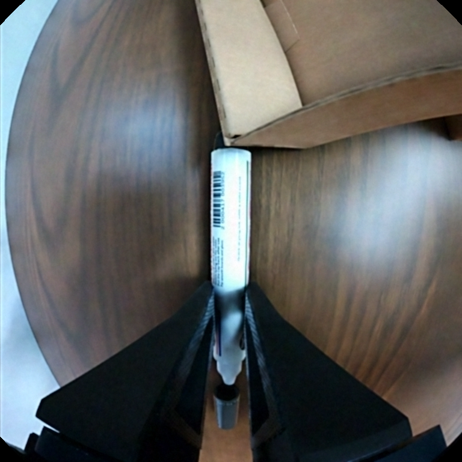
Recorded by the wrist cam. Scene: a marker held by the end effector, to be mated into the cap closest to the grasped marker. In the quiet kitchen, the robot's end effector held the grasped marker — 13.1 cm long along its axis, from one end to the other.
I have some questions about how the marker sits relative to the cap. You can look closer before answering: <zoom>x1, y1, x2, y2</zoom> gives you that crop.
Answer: <zoom>180, 340, 280, 440</zoom>
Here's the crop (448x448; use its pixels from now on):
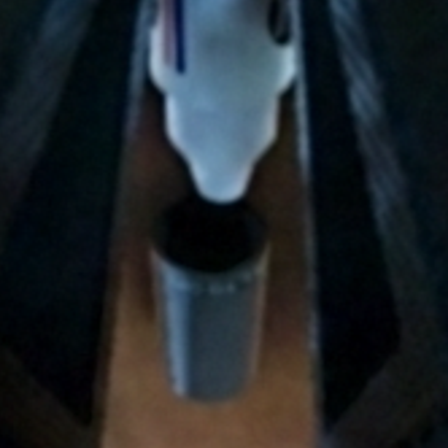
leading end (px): (221, 217)
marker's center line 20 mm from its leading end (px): (222, 112)
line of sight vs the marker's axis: 40°
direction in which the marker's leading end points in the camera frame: [-0.01, 0.99, 0.13]
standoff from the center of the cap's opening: 4 mm
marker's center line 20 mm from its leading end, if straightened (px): (222, 113)
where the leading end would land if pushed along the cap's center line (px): (221, 234)
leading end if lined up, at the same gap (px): (209, 214)
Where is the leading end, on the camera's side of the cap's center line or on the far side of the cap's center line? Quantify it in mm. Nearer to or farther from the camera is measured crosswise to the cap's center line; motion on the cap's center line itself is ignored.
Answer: 0 mm
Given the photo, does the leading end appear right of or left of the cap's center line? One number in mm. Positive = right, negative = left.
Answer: 2
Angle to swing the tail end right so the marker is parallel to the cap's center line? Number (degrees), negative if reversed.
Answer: 0
